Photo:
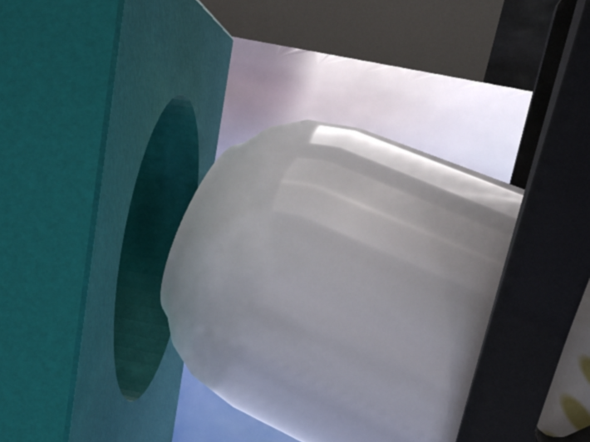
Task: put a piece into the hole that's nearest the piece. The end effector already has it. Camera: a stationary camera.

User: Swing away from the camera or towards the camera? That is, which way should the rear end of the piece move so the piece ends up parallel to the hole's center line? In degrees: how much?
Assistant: 4° away
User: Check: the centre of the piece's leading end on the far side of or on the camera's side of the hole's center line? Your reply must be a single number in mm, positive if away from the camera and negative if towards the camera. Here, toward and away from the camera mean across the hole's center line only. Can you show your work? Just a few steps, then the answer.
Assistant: Leading end at x=204, y=230, hole at x=162, y=250
Gap along the axis ≈ 7.5 mm
Pushed straight in, it lands at x=169, y=224
Its miss has a component of 3.5 px away from the camera
Scale that way ≈ 1.01 px/mm
Offset = 3.5 / 1.01 = 3.5 mm
Answer: +3.5
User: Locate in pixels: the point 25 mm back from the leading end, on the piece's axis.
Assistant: x=313, y=278
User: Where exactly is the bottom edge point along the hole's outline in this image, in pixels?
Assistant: x=137, y=399
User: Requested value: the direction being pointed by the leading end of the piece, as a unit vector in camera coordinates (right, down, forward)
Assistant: [-0.88, -0.42, 0.25]
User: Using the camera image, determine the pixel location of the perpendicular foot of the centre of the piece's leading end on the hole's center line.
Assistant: x=196, y=256
